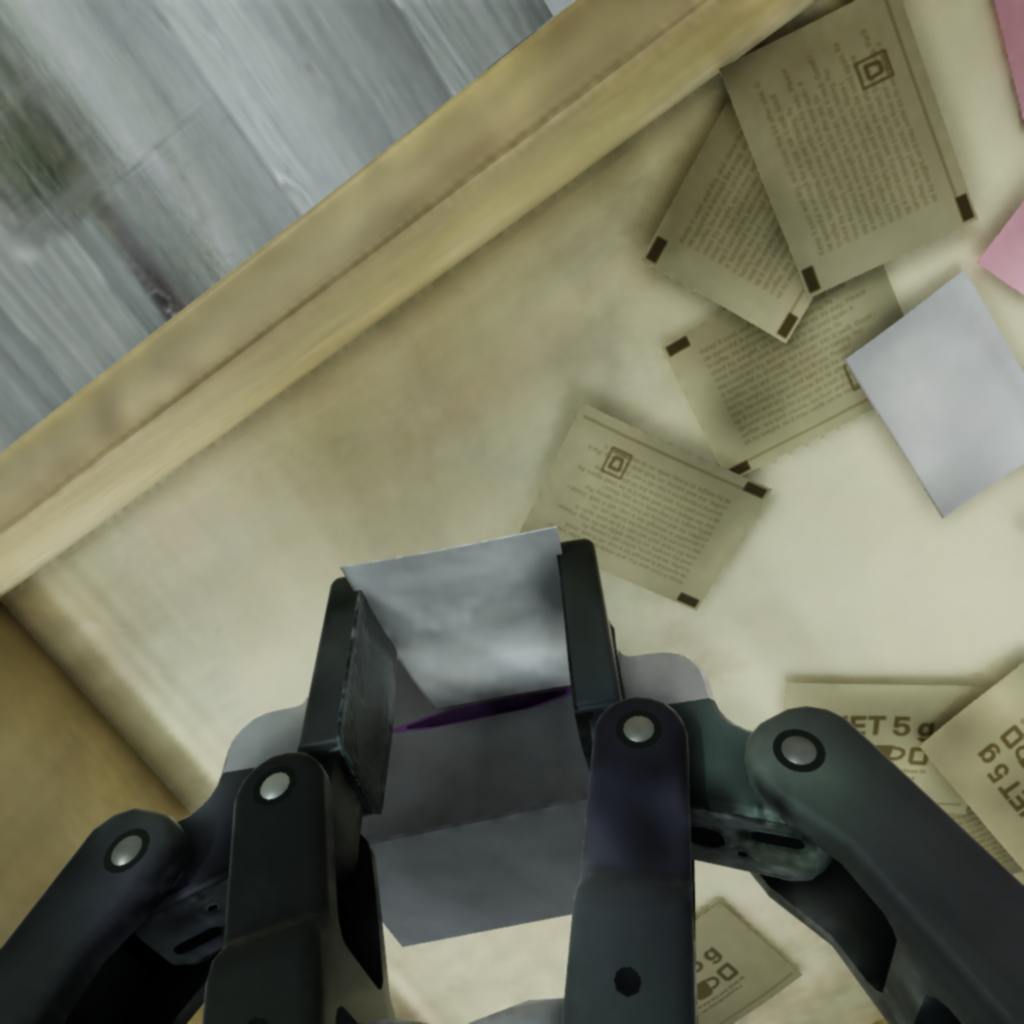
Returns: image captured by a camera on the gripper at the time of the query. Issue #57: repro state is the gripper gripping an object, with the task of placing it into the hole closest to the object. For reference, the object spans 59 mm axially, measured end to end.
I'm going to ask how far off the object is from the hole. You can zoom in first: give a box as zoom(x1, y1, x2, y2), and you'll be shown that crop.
zoom(260, 350, 730, 820)
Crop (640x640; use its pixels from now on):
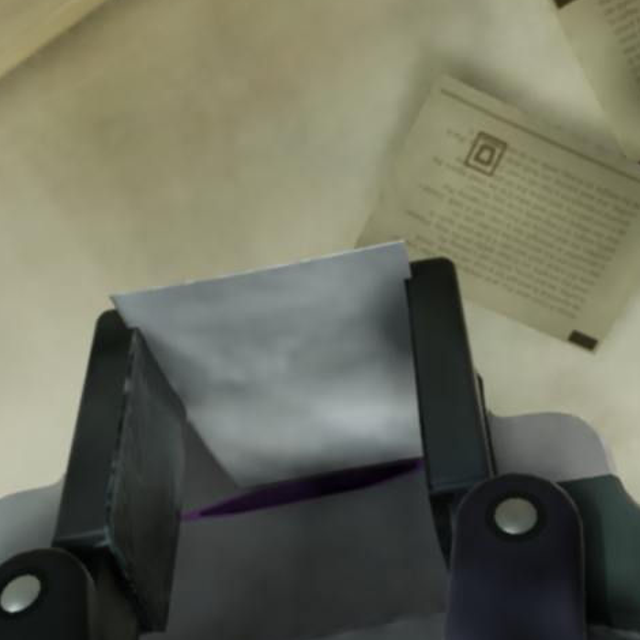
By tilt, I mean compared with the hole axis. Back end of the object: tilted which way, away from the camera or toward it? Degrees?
Toward the camera, 14°
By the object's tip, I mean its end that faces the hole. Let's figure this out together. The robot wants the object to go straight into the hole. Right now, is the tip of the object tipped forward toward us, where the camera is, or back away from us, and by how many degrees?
Back away from us, 14 degrees.
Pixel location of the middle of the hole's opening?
x=307, y=489
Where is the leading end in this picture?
x=346, y=469
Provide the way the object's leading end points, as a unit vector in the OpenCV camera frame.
[0.21, 0.62, 0.76]
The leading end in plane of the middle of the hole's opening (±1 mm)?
Yes
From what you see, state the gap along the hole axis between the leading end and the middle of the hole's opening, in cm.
0.10
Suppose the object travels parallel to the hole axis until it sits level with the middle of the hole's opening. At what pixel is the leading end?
x=347, y=473
